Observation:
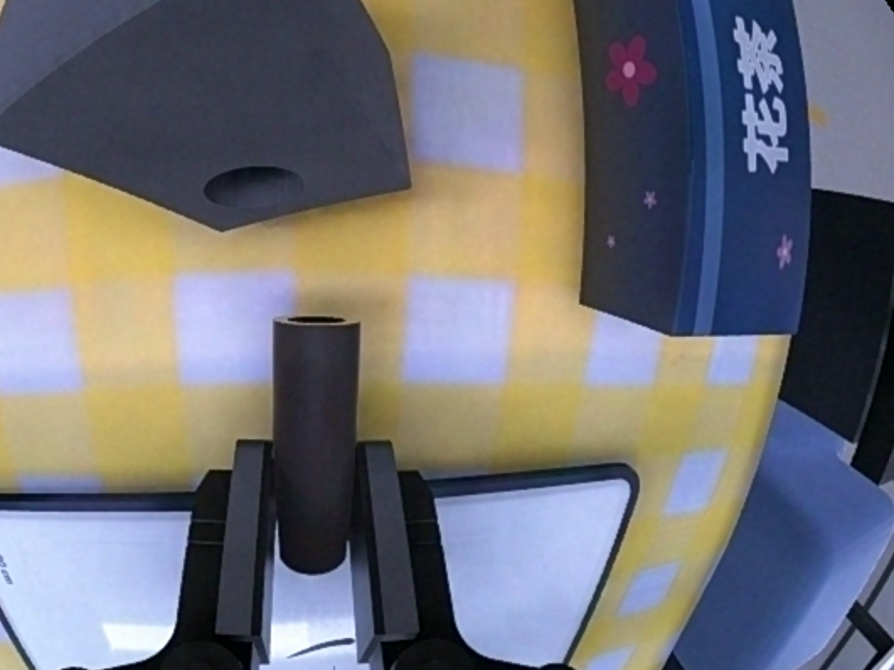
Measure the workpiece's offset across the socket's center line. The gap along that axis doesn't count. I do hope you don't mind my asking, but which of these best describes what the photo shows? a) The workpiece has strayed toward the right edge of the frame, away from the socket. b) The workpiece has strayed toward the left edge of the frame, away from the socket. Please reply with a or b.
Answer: a
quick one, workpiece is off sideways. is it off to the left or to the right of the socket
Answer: to the right
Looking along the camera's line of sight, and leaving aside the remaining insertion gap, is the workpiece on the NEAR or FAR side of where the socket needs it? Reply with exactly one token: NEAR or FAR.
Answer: FAR
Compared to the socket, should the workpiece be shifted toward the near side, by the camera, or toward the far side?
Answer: Toward the near side, 9.0 mm.
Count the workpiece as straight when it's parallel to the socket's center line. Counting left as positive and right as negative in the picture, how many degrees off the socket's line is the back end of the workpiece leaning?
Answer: 4°
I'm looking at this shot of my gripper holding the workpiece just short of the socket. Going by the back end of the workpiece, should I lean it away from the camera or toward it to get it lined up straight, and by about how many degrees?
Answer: Toward the camera, 14°
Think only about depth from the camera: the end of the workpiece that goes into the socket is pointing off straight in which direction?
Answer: Toward the camera
